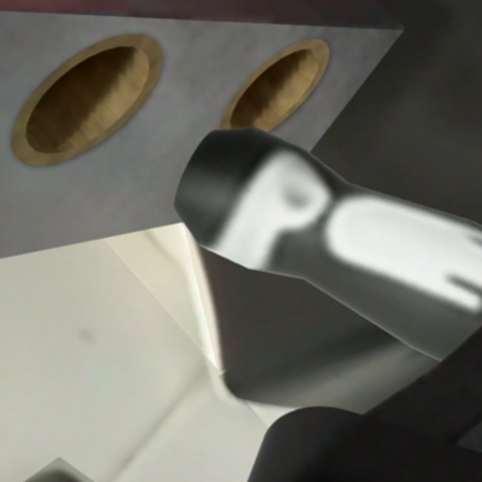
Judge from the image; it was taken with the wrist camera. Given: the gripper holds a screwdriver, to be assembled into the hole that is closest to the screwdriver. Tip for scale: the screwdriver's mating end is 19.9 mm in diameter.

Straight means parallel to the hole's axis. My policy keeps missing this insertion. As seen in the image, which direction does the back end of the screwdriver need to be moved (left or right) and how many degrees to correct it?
Left, 22 degrees

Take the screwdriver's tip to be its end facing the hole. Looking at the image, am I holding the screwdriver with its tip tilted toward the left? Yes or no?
Yes

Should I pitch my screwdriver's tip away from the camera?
Yes.

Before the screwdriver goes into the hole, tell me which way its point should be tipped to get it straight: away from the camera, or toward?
Away

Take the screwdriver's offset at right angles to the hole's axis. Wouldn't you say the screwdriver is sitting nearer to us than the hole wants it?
No

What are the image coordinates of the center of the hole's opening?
[89, 100]

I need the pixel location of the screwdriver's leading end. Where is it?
[196, 171]

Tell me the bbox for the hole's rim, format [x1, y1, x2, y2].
[25, 46, 149, 153]

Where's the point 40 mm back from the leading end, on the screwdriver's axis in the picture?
[433, 279]

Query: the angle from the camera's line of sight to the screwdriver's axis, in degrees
76 deg

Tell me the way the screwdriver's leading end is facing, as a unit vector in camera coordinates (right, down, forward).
[-0.91, -0.40, 0.11]

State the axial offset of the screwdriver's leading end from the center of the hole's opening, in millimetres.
18.4 mm

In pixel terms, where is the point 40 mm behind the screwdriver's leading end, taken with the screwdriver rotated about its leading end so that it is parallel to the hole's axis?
[369, 362]

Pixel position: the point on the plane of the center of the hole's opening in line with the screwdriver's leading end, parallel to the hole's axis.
[124, 91]
